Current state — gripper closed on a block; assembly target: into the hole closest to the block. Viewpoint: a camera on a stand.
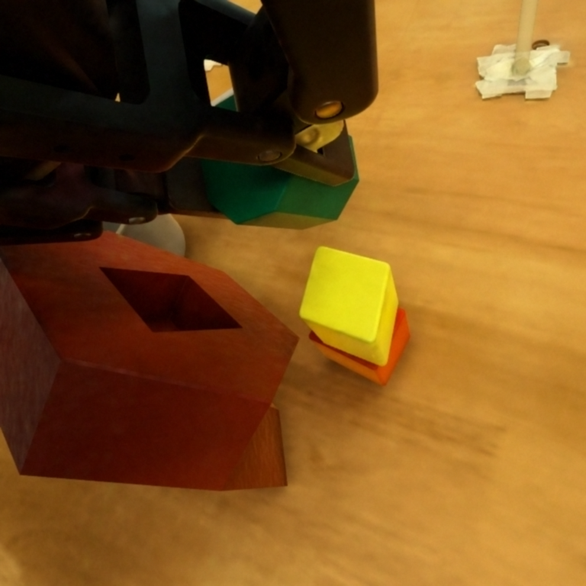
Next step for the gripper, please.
Tilt the block's tail end 7.0 degrees away from the camera, pivoting on its leading end. Roll it 5.0 degrees clockwise, as seen from its tail end. Move the block 14.6 mm left and 5.3 mm toward the camera. Then push it straight in.
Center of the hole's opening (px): [174, 298]
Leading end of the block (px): [258, 216]
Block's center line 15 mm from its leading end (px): [276, 177]
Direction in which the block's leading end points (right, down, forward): [-0.45, 0.80, 0.40]
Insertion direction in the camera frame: [-0.46, 0.84, 0.29]
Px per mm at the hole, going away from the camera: 1.2
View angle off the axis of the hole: 65.3 degrees
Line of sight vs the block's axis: 74.0 degrees
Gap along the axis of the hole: 39.4 mm
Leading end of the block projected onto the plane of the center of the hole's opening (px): [213, 309]
